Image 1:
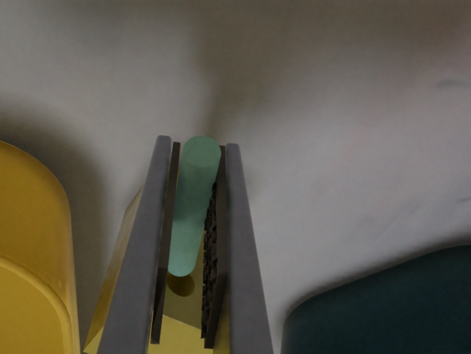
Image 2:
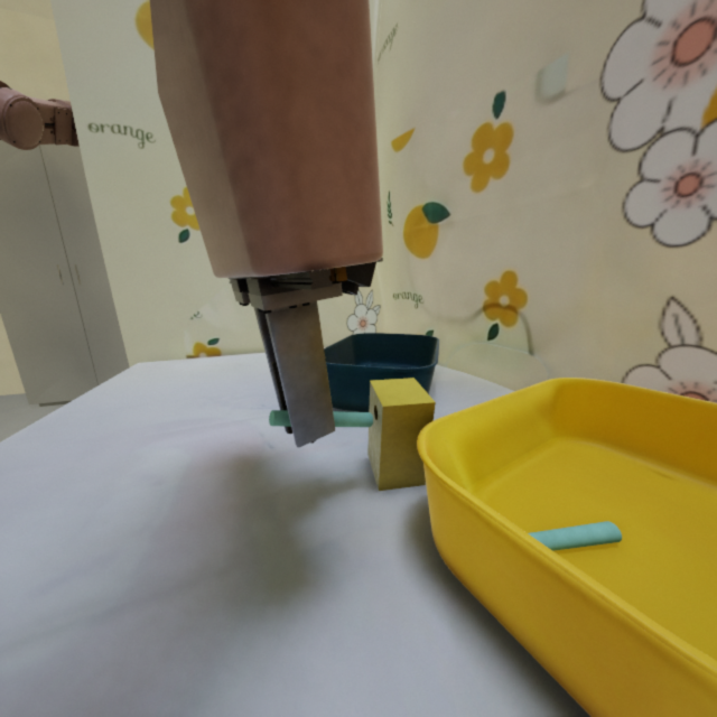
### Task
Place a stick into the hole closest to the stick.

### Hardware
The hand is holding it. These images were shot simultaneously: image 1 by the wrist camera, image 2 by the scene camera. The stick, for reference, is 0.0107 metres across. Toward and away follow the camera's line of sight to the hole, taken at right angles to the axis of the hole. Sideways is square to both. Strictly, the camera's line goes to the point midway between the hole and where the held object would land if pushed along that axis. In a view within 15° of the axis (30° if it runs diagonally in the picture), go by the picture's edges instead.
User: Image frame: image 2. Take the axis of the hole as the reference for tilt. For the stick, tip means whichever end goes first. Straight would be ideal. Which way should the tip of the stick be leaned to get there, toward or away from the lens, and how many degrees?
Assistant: Toward the lens, 27°
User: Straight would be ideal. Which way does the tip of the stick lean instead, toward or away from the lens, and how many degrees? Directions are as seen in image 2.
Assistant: Away from the lens, 27°
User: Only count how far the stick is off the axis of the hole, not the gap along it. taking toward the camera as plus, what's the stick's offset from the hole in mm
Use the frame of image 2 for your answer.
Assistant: +1.4 mm
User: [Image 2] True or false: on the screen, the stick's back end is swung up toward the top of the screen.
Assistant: True
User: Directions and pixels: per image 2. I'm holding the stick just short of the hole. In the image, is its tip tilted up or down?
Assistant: Down
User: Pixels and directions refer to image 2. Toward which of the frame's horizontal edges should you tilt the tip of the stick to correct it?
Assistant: Toward the top edge
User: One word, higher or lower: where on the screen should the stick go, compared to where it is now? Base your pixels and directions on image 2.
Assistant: higher
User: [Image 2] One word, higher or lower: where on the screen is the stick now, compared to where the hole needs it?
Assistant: lower
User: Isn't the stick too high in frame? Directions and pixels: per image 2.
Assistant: No
